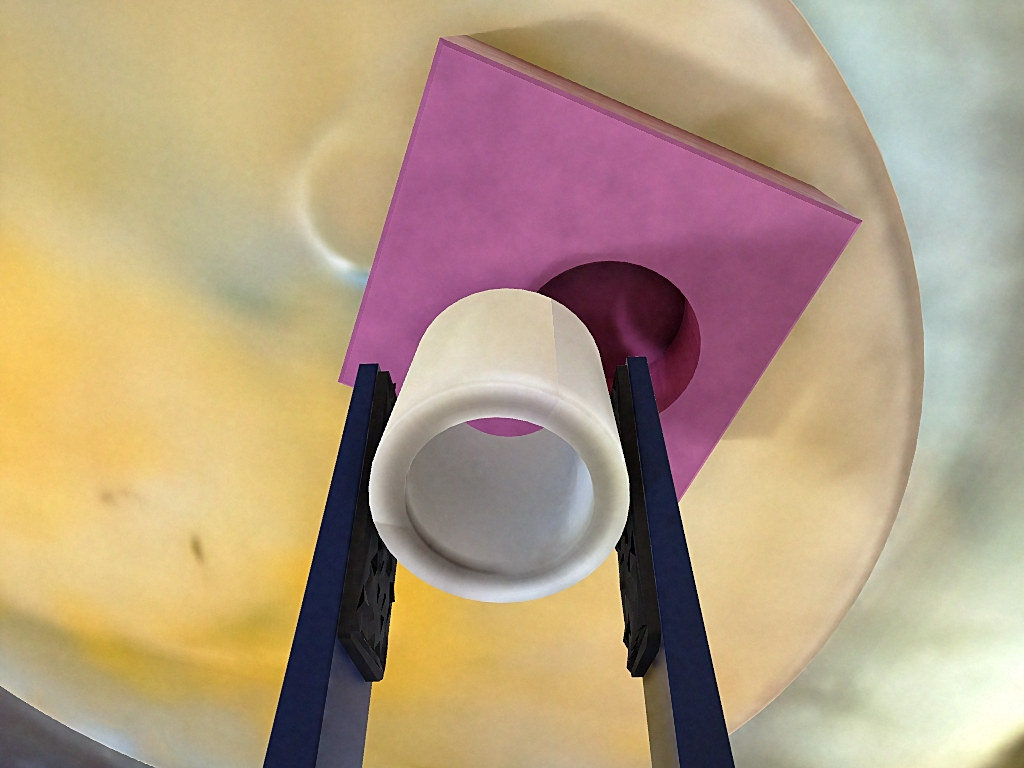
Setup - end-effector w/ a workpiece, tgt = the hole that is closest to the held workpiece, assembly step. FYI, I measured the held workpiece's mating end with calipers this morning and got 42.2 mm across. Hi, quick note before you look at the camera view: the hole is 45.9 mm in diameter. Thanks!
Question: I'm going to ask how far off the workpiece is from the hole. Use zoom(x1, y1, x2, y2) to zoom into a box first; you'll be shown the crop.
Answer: zoom(260, 110, 810, 660)
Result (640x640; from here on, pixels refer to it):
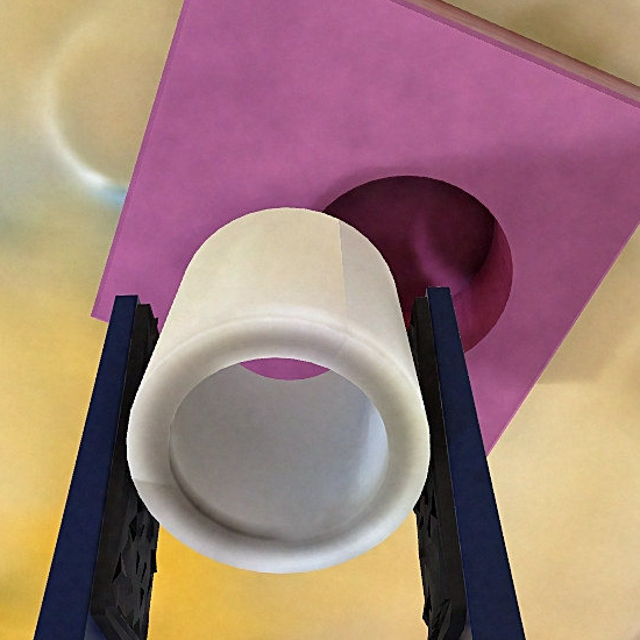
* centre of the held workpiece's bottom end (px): [288, 311]
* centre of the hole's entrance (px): [402, 279]
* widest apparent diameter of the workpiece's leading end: 218 px
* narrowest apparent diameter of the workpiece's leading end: 197 px
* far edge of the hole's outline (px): [393, 370]
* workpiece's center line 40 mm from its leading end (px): [280, 426]
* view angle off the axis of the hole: 25°

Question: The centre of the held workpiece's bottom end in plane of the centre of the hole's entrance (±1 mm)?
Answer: no
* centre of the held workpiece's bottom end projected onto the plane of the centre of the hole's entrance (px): [297, 267]

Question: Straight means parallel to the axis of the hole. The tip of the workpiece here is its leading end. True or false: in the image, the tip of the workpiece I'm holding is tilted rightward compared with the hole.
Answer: False

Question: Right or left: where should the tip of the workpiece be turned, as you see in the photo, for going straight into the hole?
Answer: right

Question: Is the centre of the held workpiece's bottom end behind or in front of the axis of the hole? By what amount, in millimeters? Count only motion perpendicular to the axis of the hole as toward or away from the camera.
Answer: in front, 1.3 mm

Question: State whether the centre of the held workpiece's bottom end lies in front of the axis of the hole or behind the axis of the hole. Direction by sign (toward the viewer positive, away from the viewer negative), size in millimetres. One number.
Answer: 1.3

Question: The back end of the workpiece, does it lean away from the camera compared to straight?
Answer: No
